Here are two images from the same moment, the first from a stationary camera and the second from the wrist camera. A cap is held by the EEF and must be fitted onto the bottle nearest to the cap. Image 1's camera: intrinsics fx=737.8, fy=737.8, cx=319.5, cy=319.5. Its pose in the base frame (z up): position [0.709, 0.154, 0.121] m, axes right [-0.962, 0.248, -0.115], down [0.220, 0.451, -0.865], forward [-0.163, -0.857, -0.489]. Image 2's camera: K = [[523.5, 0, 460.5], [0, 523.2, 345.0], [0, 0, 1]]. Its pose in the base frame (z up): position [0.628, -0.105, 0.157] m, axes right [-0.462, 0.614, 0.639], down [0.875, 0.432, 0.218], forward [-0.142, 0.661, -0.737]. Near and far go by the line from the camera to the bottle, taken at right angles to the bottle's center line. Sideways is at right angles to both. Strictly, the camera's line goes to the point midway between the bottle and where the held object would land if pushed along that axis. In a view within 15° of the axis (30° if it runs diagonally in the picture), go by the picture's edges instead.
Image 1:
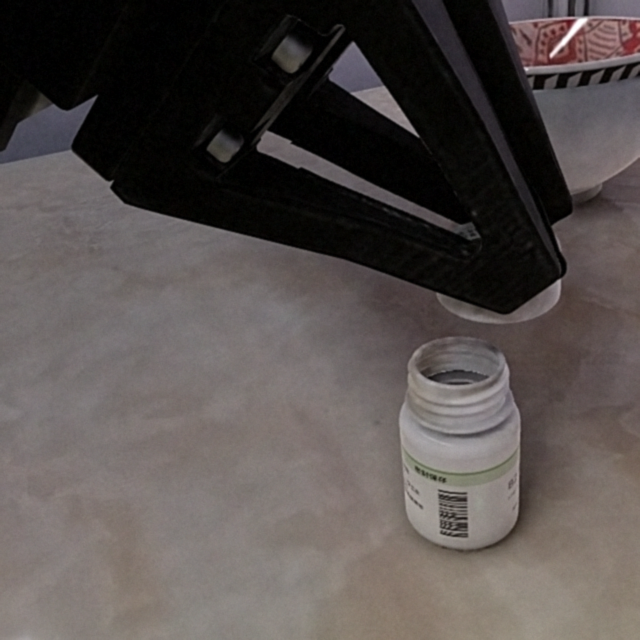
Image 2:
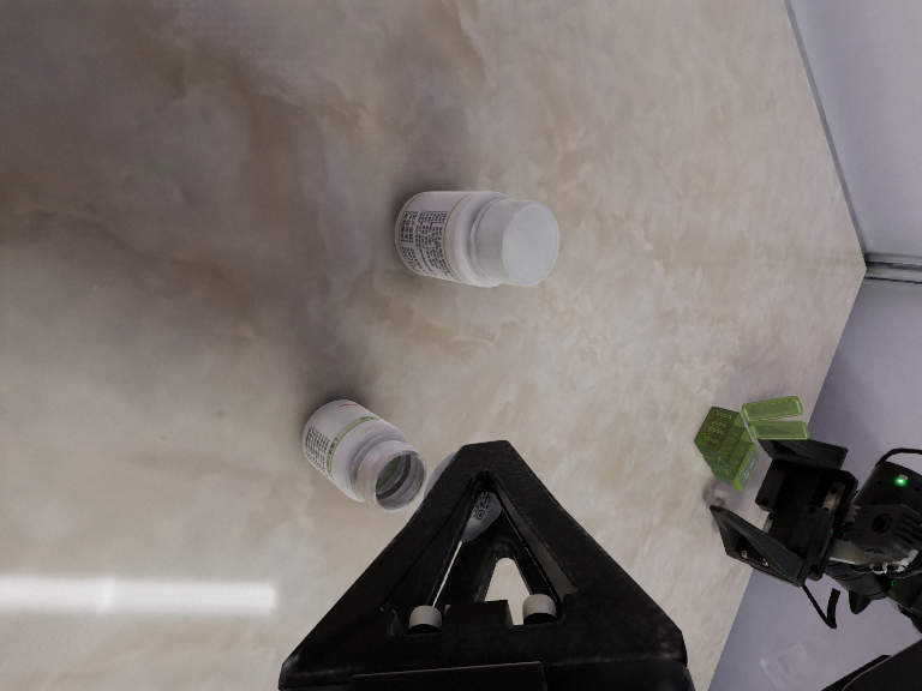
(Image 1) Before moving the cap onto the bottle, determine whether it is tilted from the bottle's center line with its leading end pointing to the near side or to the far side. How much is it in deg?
4° to the far side
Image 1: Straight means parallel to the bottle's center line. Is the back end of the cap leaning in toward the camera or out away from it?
toward
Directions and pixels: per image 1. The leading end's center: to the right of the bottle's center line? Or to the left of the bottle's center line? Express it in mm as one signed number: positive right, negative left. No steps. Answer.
9
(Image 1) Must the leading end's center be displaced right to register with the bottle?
no
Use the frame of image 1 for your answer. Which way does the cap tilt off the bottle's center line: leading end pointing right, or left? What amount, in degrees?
1° left
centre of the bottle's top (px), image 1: [456, 360]
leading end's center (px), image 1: [497, 290]
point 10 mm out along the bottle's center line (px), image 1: [455, 323]
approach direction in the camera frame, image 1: [0.11, 0.86, 0.49]
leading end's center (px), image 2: [454, 486]
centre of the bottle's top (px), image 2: [400, 482]
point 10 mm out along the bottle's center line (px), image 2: [418, 495]
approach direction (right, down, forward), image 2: [-0.64, -0.22, 0.74]
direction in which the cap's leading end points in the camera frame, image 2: [-0.67, -0.26, 0.70]
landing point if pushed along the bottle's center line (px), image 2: [420, 464]
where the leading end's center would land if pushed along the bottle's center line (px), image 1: [496, 361]
